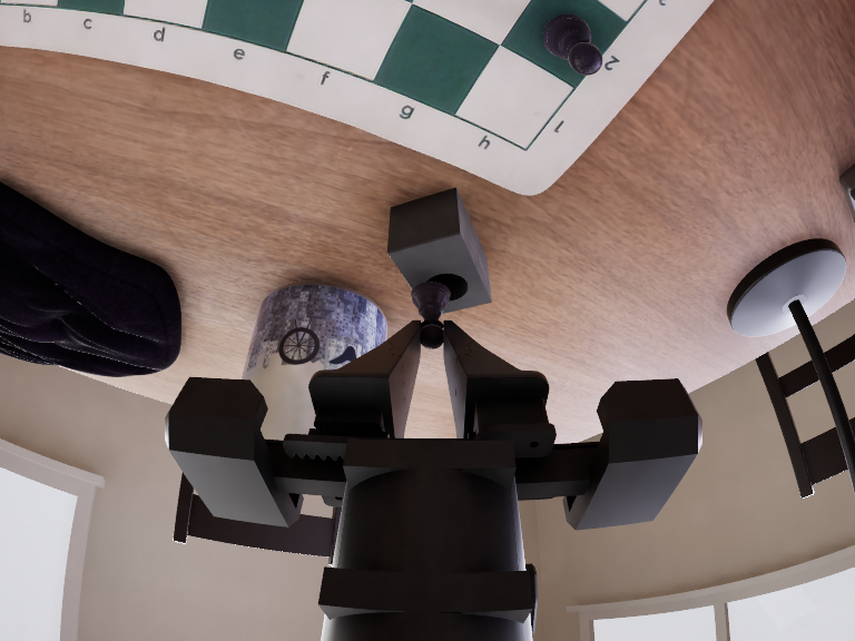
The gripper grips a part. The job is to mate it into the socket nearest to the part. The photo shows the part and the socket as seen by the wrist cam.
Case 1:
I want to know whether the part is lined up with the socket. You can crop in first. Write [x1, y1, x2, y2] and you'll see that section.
[360, 260, 500, 400]
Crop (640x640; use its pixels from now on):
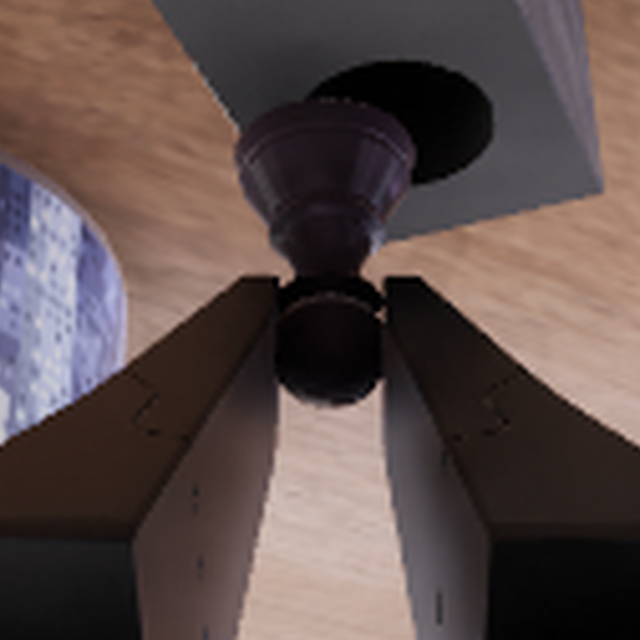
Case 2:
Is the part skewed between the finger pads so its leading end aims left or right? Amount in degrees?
2 deg left
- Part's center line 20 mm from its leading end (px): (328, 305)
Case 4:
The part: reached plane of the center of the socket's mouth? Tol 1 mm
No
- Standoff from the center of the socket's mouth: 7.1 mm
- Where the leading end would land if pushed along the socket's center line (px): (323, 104)
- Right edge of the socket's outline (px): (495, 123)
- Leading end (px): (324, 154)
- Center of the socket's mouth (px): (395, 126)
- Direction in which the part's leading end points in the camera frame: [-0.02, -0.82, 0.57]
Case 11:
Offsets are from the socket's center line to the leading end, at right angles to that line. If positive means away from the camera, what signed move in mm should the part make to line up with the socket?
+4.4 mm
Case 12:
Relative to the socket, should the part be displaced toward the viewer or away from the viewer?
Away from the viewer
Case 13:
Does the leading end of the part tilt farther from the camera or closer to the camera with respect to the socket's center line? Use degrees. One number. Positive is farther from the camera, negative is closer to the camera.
0
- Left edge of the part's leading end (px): (233, 158)
